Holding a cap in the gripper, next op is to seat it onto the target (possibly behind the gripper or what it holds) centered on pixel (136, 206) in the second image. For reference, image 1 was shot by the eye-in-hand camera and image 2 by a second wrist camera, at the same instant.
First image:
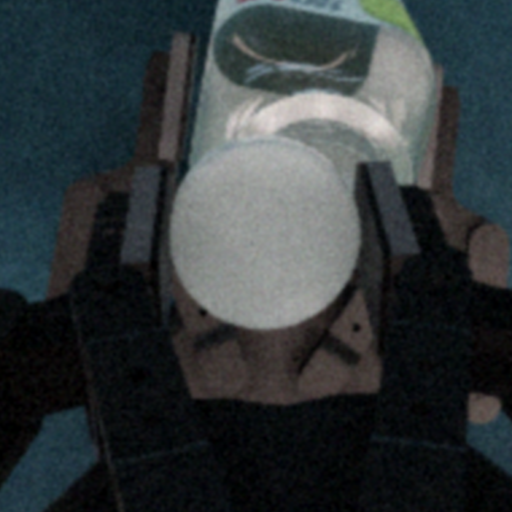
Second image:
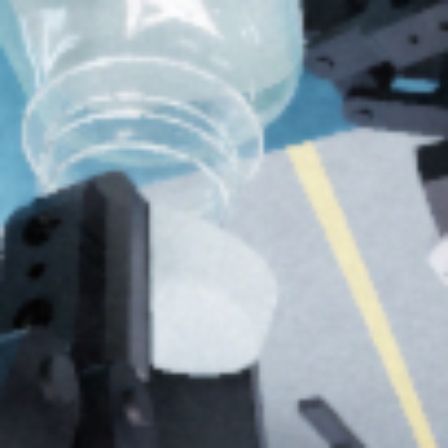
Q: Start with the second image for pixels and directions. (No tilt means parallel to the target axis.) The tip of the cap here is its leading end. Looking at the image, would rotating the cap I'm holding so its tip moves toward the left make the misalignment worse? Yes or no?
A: No
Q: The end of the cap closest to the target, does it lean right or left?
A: It leans right.
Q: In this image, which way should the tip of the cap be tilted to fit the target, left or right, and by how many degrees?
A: Left, 15 degrees
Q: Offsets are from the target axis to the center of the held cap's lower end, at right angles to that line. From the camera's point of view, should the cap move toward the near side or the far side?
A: Toward the near side.
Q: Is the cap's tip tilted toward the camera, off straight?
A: Yes.
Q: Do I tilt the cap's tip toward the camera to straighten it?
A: No.
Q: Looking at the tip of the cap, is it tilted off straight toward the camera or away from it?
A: Toward
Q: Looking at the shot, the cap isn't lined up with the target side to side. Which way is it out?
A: Right
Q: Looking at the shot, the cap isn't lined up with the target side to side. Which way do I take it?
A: Left
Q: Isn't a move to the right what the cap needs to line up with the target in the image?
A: No
